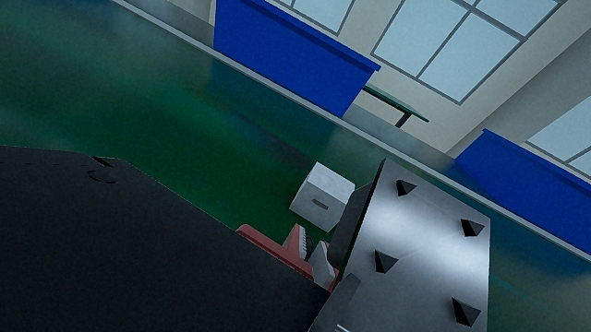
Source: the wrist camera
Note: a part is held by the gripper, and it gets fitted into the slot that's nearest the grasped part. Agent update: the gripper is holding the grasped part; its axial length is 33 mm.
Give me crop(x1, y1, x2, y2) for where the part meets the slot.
crop(270, 150, 370, 250)
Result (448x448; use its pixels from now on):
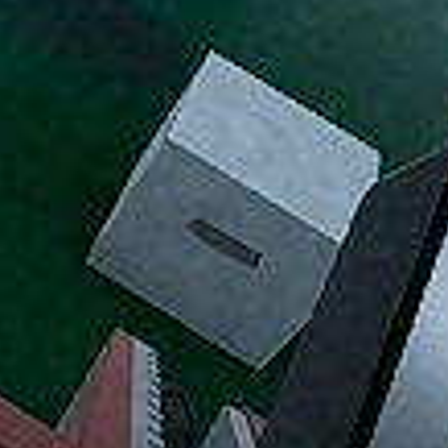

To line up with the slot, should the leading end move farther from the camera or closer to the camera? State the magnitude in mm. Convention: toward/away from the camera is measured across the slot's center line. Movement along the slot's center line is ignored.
closer, 3.1 mm

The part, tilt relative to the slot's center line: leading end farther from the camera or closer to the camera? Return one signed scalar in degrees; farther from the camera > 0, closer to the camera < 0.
-17

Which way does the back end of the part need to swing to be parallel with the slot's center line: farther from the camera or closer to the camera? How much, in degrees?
closer, 17°

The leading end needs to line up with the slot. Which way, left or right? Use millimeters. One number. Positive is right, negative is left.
+1.0

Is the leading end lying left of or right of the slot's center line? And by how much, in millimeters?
left, 1.0 mm

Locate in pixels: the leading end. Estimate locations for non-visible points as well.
[172, 381]

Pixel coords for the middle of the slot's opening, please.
[224, 243]

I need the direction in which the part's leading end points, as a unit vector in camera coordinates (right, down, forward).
[0.44, -0.66, 0.61]

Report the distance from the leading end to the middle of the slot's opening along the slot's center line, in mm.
32.7 mm

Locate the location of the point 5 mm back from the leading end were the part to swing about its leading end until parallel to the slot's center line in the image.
[164, 405]

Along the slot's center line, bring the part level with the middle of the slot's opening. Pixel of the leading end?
[215, 253]
